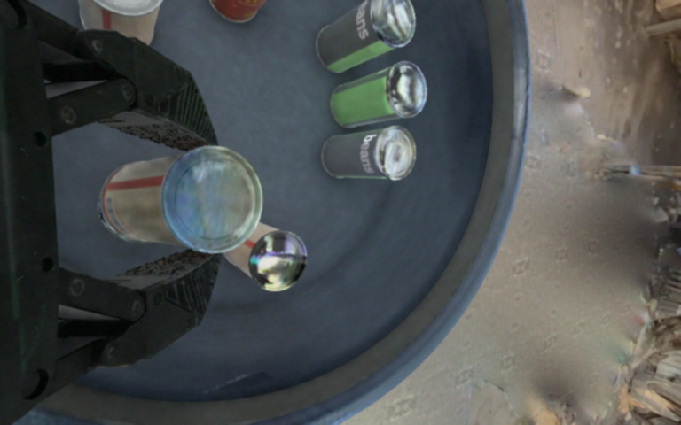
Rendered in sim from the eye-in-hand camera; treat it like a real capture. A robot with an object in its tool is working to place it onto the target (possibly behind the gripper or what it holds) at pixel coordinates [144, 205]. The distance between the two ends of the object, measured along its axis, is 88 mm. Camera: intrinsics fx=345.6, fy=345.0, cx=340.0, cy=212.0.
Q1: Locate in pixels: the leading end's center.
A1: x=146, y=201

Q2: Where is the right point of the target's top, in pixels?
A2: x=186, y=203

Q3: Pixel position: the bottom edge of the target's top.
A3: x=147, y=243

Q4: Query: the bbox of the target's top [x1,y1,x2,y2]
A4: [97, 166, 186, 243]

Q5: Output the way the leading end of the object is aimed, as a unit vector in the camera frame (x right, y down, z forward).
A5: [-0.76, -0.01, 0.65]

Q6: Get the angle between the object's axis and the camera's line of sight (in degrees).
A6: 20 degrees

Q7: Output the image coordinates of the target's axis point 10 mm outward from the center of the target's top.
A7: x=145, y=206

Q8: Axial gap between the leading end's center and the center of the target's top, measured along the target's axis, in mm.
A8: Unclear when looking along the axis: about 0 to 17 mm. A side view would help.

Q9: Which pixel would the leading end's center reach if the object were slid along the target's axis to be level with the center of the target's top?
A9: x=145, y=200

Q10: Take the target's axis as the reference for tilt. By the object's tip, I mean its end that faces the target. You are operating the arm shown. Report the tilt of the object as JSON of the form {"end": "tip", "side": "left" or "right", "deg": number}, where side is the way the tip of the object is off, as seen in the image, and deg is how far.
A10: {"end": "tip", "side": "left", "deg": 16}

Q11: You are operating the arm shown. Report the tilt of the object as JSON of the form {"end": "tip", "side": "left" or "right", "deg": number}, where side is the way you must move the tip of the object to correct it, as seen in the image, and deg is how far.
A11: {"end": "tip", "side": "right", "deg": 16}

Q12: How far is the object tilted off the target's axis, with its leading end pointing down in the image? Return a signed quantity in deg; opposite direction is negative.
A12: 4

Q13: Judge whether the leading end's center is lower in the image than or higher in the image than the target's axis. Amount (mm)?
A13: Higher, 3.3 mm
